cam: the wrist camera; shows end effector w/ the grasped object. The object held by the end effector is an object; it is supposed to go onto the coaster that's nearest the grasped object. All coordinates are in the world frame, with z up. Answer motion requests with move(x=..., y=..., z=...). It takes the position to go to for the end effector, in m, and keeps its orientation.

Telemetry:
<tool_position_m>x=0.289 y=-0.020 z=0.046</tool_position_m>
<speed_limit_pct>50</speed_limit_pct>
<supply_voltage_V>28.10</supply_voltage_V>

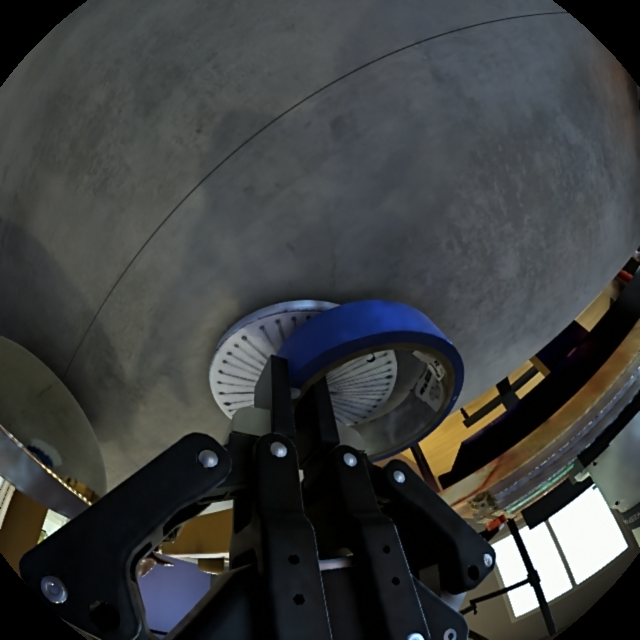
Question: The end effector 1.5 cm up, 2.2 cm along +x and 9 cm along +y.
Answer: move(x=0.311, y=0.070, z=0.061)
